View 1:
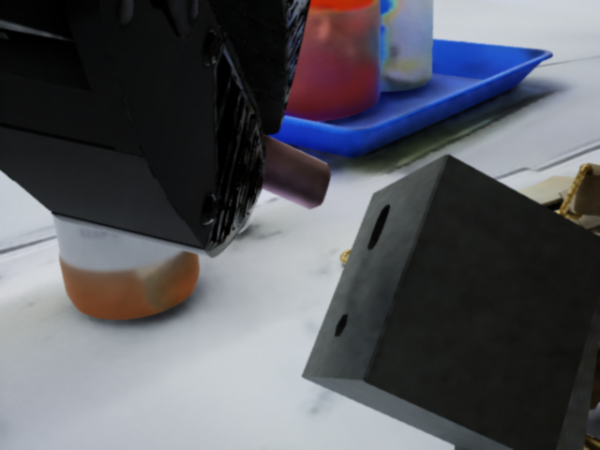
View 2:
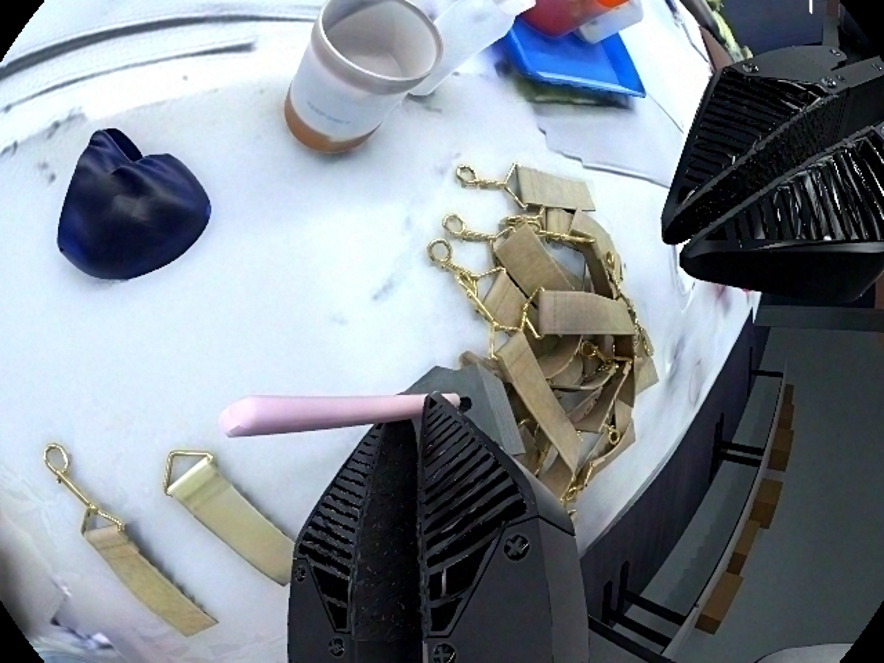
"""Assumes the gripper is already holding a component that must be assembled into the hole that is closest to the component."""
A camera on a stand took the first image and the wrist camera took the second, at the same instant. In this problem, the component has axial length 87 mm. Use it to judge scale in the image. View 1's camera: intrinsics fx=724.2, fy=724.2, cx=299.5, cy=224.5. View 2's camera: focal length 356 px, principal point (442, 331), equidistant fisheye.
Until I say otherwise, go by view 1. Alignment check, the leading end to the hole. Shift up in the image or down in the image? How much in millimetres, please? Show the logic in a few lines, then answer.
Leading end at (324, 189), hole at (378, 227)
Gap along the axis ≈ 16.8 mm
Pushed straight in, it lands at (383, 219)
Its miss has a component of 9.3 px up in the image
Scale that way ≈ 4.07 px/mm
Offset = 9.3 / 4.07 = 2.3 mm
=> down, 2.3 mm
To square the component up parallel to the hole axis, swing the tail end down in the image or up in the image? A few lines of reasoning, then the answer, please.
Leading end at (324, 189)
10 mm back along its center line: (288, 172)
If it were straight, that would be at (287, 170)
The difference has a component of 1.9 px down in the image
At about 4.23 px/mm, that's 1.9 / 4.23 = 0.4 mm
Its tail end leans asin(0.4 / 10) = 2° that way, so its leading end points up in the image
=> up
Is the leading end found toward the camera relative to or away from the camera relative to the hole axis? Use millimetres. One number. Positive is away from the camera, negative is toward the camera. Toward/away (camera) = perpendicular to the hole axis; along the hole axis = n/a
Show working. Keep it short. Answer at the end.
View 1: leading end at (324, 189), hole at (378, 227)
View 2: leading end at (447, 404), hole at (457, 406)
Let g be the gap along the axis, d the offset away from view 1's camera, and s the offset downward in view 1
s ≈ -2.3 mm
In view 1 it looks 15.8 mm out along the axis: 0.95 g + 0.3 d = 15.8
In view 2 it looks 0.1 mm across the axis (down is positive): -0.96 d + 0.26 s = 0.1
Solving: g = 16.9 mm, d = -0.7 mm
=> -0.7
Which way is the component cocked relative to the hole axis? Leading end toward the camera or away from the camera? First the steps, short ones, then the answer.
If it were straight, the component would be seen about 78° from end-on
It's seen about 69° from end-on
Its tail end leans 78 - 69 = 9° toward the camera, so its leading end points away from the camera
=> away
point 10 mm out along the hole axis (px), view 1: (343, 209)
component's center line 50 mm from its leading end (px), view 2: (362, 411)
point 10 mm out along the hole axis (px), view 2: (448, 404)
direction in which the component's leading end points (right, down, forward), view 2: [0.43, 0.14, 0.89]
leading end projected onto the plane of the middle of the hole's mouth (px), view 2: (462, 408)
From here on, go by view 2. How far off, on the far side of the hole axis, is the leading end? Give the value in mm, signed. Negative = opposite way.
-2.4
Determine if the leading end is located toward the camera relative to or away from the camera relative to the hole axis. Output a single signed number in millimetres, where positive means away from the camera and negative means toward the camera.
-2.4
